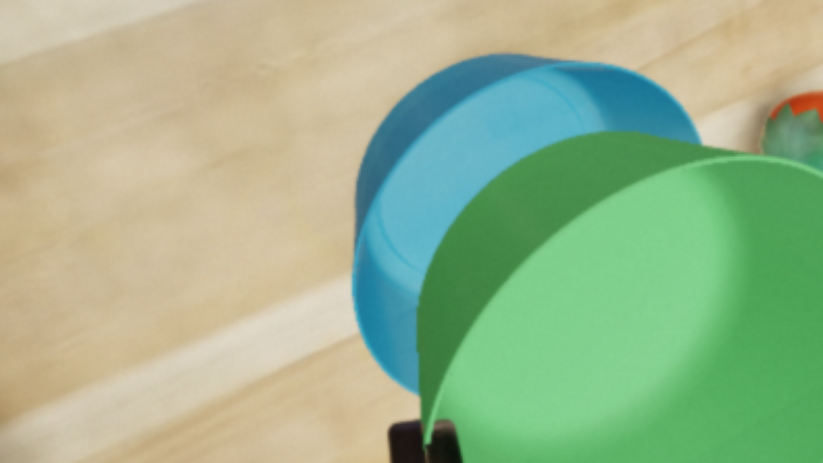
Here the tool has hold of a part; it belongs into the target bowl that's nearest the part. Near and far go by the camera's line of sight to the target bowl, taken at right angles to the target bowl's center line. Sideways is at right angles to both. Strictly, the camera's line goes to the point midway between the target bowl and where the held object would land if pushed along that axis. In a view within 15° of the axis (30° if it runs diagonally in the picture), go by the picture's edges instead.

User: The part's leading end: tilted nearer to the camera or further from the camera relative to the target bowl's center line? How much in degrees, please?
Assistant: Further, 3°

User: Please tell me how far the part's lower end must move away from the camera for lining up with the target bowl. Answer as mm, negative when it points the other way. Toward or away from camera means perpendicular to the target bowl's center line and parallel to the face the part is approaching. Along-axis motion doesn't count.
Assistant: -1.0

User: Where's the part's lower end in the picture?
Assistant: (579, 289)

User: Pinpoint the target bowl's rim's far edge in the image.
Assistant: (628, 344)

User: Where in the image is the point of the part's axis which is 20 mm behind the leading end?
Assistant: (616, 331)

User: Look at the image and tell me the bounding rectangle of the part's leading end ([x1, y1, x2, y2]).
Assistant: [415, 129, 721, 430]

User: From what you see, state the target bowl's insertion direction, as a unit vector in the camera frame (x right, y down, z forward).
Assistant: [-0.38, -0.37, 0.85]

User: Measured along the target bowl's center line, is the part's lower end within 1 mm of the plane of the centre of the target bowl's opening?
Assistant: No

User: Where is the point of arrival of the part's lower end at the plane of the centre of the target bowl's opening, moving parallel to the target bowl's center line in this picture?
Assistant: (547, 252)
